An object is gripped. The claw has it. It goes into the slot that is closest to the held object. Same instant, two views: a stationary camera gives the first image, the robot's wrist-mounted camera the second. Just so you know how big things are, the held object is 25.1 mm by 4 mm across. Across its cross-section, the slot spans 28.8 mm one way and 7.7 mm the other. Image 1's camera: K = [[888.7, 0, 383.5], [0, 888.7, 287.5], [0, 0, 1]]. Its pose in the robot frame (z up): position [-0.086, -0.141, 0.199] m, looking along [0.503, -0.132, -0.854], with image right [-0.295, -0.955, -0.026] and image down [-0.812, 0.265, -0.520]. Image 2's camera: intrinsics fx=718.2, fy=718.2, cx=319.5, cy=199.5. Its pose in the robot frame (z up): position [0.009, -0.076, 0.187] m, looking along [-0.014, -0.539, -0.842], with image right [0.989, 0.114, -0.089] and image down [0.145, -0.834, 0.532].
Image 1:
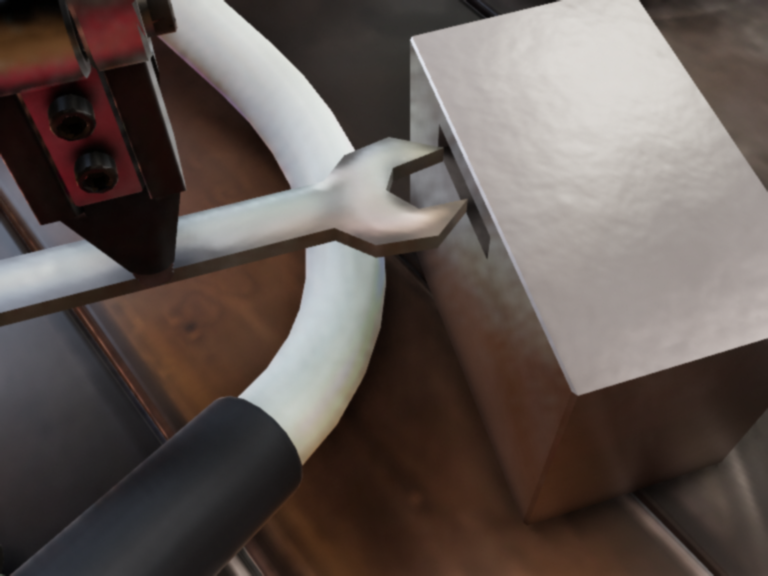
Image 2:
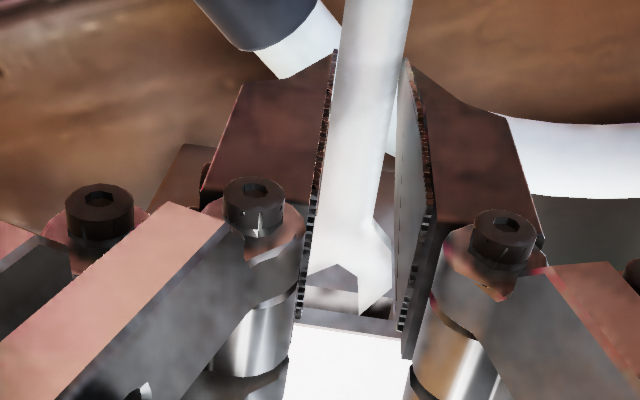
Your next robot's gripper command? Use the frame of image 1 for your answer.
Move the object 2.2 mm down in the image and 3.4 mm away from the camera. Then slide it straight in.
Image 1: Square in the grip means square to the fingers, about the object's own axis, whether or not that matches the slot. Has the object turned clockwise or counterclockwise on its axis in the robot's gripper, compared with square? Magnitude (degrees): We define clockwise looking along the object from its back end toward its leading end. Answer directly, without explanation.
0°
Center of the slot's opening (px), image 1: (462, 190)
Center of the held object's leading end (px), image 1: (456, 180)
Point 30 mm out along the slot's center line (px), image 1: (313, 229)
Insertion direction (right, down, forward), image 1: [0.96, -0.27, 0.13]
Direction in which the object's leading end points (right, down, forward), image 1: [0.96, -0.25, 0.15]
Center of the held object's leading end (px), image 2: (329, 306)
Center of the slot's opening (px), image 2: (330, 299)
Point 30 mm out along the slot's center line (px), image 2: (348, 189)
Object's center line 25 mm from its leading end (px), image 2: (344, 215)
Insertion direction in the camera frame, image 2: [-0.11, 0.83, 0.54]
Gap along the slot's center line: 1.6 mm
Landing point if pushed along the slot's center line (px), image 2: (328, 311)
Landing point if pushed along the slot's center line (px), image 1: (464, 178)
